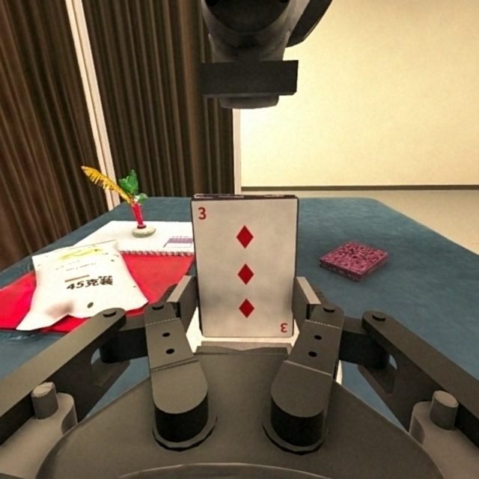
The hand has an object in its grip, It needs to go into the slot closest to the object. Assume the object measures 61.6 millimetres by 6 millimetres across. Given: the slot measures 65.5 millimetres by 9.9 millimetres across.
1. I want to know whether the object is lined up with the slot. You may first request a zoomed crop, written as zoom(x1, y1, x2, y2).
zoom(120, 130, 360, 370)
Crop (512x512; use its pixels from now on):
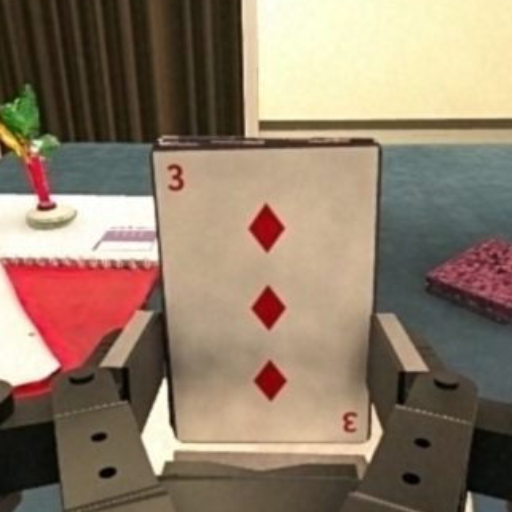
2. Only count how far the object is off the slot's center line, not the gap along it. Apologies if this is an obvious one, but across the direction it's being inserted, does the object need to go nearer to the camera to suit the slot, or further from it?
further
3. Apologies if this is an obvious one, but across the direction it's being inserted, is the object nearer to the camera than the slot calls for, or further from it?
nearer
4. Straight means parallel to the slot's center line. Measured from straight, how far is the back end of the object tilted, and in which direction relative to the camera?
6°, away from the camera
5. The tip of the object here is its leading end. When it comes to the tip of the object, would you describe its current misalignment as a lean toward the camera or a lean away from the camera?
Toward
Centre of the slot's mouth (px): (270, 464)
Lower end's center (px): (269, 438)
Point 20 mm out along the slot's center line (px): (270, 415)
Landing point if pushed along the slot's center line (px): (269, 472)
